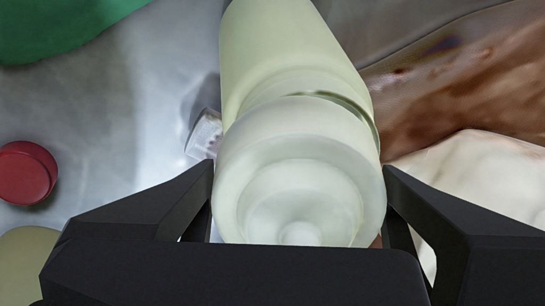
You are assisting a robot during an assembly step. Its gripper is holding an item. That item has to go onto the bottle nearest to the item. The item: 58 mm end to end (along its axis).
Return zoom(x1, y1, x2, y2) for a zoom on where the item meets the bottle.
zoom(140, 30, 410, 300)
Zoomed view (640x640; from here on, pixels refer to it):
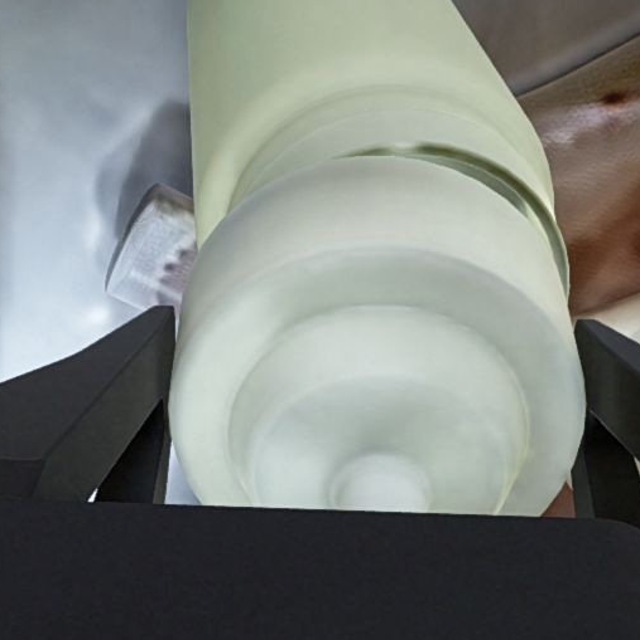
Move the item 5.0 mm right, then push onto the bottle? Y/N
No. Tilt the item's rear end 7° right, pivoting on its leading end. Then make that move, and slide it straight on.
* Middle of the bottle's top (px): (401, 302)
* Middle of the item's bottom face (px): (372, 328)
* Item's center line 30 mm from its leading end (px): (378, 458)
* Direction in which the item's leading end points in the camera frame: [0.01, -0.51, 0.86]
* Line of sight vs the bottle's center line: 29°
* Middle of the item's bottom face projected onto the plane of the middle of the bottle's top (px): (367, 311)
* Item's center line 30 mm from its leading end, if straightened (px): (403, 447)
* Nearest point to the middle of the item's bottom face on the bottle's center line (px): (406, 319)
